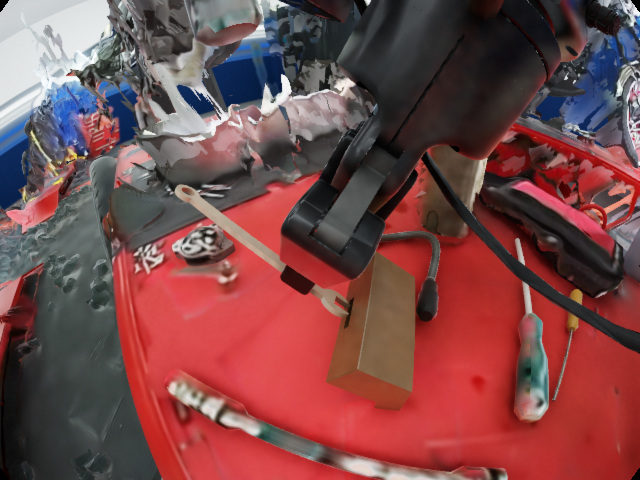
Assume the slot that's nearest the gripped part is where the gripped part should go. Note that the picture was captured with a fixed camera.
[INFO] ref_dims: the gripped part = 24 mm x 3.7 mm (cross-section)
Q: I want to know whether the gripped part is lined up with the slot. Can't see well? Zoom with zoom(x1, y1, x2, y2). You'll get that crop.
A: zoom(250, 220, 390, 360)
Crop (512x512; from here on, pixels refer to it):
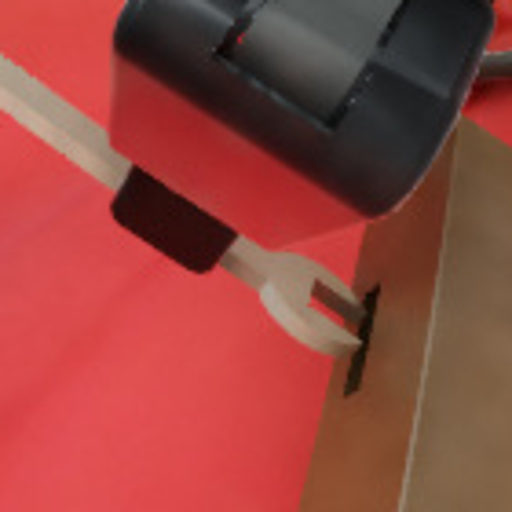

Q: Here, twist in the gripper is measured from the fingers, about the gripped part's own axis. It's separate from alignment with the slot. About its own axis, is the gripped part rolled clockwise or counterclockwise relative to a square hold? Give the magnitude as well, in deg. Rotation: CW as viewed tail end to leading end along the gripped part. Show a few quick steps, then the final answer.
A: Across its leading end, its midline runs from (353, 340) to (365, 327)
Square in the fingers, that would run from (354, 338) to (364, 329)
So it's rolled about 22° counterclockwise
Answer: counterclockwise, 22 degrees

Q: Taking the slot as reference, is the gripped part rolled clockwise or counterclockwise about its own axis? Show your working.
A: Across its leading end, its midline runs from (353, 340) to (365, 327)
Matched to the slot, that would run from (354, 338) to (364, 329)
So it's rolled about 22° counterclockwise
Answer: counterclockwise

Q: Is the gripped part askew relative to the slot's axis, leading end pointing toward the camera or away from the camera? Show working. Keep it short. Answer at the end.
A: If it were straight, the gripped part would be seen about 68° from end-on
It's seen about 74° from end-on
Its tail end leans 74 - 68 = 6° away from the camera, so its leading end points toward the camera
Answer: toward

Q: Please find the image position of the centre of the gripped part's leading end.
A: (359, 334)

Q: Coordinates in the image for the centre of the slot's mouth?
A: (362, 339)

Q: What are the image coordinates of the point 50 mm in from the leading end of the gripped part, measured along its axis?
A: (142, 183)

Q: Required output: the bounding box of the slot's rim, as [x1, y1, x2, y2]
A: [341, 281, 381, 400]

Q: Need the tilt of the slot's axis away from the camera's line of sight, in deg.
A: 67 degrees

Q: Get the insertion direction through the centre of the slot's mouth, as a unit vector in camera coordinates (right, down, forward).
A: [0.83, 0.53, 0.16]

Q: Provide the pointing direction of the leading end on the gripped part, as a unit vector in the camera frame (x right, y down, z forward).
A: [0.81, 0.58, 0.03]

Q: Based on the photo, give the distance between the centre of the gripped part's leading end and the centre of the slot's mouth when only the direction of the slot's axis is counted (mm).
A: 1.1 mm

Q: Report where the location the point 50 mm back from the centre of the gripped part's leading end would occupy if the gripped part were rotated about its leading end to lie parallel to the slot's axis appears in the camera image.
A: (132, 203)

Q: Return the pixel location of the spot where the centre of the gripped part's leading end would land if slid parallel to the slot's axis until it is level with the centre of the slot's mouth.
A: (363, 336)
